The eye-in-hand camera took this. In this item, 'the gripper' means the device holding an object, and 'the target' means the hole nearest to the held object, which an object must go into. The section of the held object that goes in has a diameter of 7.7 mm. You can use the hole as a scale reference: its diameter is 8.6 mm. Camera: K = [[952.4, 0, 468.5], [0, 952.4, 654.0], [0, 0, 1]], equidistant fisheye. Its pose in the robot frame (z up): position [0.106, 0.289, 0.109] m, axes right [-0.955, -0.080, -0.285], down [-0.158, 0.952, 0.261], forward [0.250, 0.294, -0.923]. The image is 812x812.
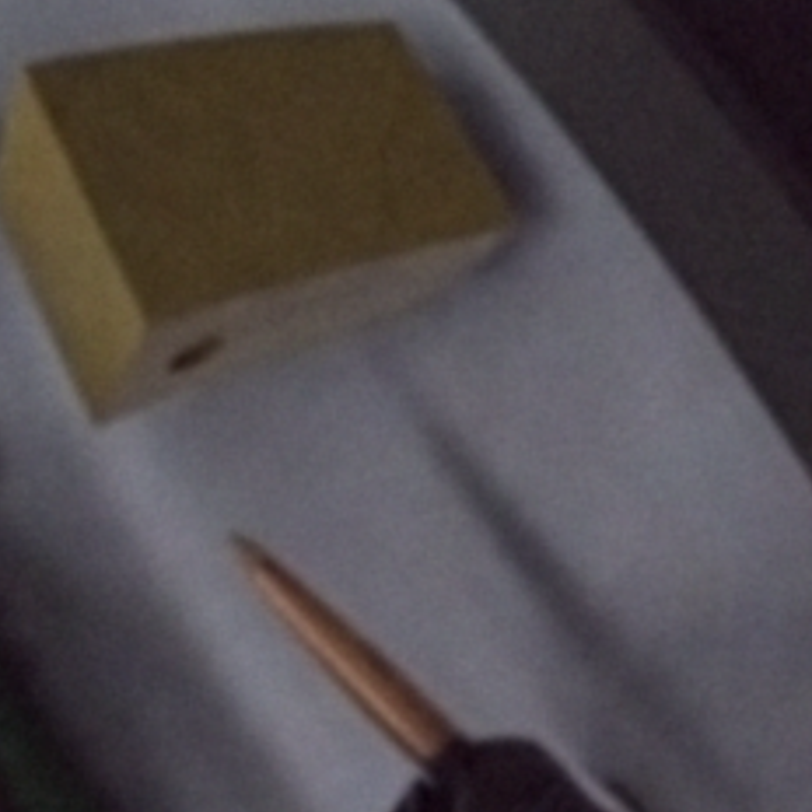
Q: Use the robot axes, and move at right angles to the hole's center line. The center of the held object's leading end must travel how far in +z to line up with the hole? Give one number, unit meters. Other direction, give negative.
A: +0.003
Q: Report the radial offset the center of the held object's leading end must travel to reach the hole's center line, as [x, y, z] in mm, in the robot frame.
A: [-8.1, -5.5, 2.8]
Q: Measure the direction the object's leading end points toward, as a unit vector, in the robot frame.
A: [0.74, -0.66, 0.13]
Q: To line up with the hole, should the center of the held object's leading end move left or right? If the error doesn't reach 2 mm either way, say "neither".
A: Right
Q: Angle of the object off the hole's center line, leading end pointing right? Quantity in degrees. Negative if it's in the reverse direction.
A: -16
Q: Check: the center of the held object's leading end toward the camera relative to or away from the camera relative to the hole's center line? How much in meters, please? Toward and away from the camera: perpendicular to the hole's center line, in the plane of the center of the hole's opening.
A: Away, 0.007 m
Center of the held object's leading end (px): x=228, y=533
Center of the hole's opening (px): x=195, y=354
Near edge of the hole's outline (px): x=192, y=345
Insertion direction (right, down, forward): [-0.47, -0.88, -0.10]
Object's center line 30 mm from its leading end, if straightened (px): x=333, y=727
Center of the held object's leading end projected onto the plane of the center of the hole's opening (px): x=156, y=393
